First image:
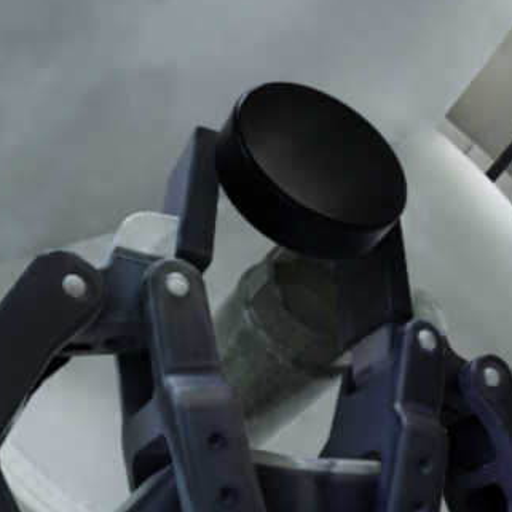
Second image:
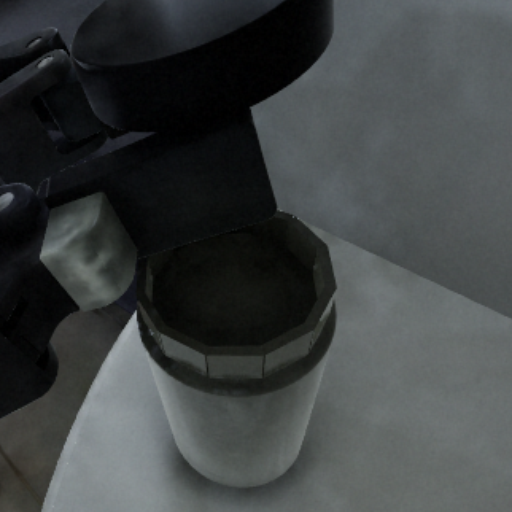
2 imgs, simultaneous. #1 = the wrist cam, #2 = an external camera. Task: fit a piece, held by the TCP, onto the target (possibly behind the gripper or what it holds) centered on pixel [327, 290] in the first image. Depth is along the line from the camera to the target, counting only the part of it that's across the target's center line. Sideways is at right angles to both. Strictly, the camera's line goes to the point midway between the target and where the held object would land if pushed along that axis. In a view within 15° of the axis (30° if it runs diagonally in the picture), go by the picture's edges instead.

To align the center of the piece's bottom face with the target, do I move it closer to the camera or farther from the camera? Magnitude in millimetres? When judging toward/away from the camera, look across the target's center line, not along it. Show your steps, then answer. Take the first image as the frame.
The first image: lower end at (301, 182), target at (327, 290)
The second image: lower end at (201, 59), target at (228, 271)
Let g be the gap along the axis, d the offset away from the first image's camera, and s the offset to the right in the first image
s ≈ -23.0 mm
In the first image it looks 15.0 mm out along the axis: 0.82 g + 0.56 d + 0.04 s = 15.0
In the second image it looks -3.6 mm across the axis (right is positive): 0.88 d - 0.47 s = -3.6
Solving: g = 30.6 mm, d = -16.4 mm
Answer: 16.4 mm farther
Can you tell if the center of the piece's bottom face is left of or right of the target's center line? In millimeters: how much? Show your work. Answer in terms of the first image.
Lower end at (301, 182), target at (327, 290)
Gap along the axis ≈ 30.7 mm
Pushed straight on, it lands at (238, 263)
Its miss has a component of 84.9 px left
Scale that way ≈ 3.7 px/mm
Offset = 84.9 / 3.7 = 22.9 mm
Answer: 22.9 mm left
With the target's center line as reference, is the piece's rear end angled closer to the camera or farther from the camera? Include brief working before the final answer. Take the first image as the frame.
Lower end at (301, 182)
10 mm back along its center line: (322, 154)
If it were straight, that would be at (324, 151)
The difference has a component of 3.1 px closer to the camera
At about 1.87 px/mm, that's 3.1 / 1.87 = 1.7 mm
Its rear end leans asin(1.7 / 10) = 10° that way, so its lower end points farther from the camera
Answer: Closer
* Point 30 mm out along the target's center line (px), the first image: (391, 218)
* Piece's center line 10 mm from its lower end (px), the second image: (188, 6)
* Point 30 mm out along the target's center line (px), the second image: (224, 157)
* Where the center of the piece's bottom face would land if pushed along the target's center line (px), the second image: (209, 178)
